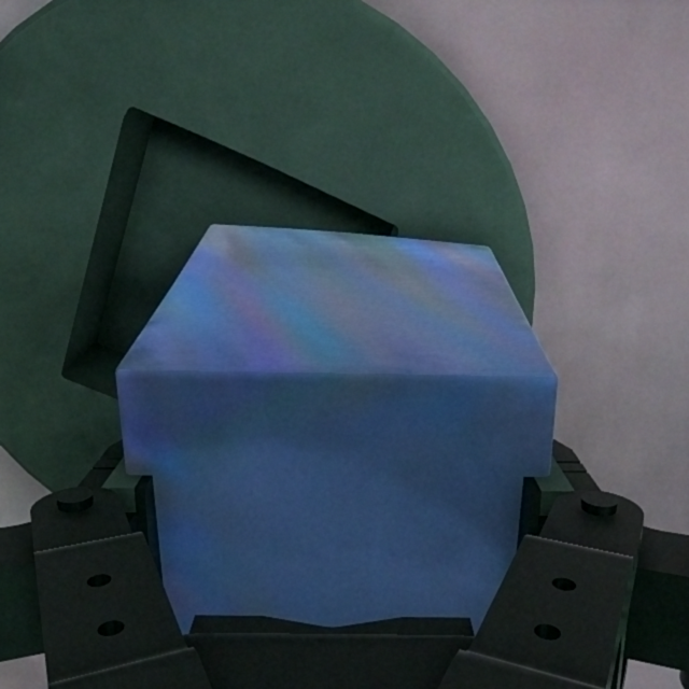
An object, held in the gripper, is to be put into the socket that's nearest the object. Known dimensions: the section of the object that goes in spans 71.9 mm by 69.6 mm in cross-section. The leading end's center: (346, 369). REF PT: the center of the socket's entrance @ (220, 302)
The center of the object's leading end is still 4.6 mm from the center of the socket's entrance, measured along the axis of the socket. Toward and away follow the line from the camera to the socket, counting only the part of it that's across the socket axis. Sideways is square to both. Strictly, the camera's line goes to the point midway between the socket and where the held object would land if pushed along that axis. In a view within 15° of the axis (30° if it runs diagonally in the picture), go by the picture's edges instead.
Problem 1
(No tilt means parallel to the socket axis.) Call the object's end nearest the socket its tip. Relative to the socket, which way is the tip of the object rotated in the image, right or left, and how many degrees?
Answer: Left, 4 degrees

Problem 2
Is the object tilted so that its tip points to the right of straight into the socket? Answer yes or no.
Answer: no

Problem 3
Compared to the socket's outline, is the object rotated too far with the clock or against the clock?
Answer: against

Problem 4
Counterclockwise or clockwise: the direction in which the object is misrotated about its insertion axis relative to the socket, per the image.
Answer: counterclockwise

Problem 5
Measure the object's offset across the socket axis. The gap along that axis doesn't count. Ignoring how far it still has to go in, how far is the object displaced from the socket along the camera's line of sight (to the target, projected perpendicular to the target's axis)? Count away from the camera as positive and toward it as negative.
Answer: +1.5 mm

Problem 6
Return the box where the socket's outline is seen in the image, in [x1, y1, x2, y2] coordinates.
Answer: [51, 104, 410, 471]

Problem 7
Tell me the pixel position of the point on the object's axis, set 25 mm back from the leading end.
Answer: (346, 413)

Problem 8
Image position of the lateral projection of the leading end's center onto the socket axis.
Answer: (216, 308)

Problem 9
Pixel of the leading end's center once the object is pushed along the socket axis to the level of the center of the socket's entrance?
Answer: (347, 362)
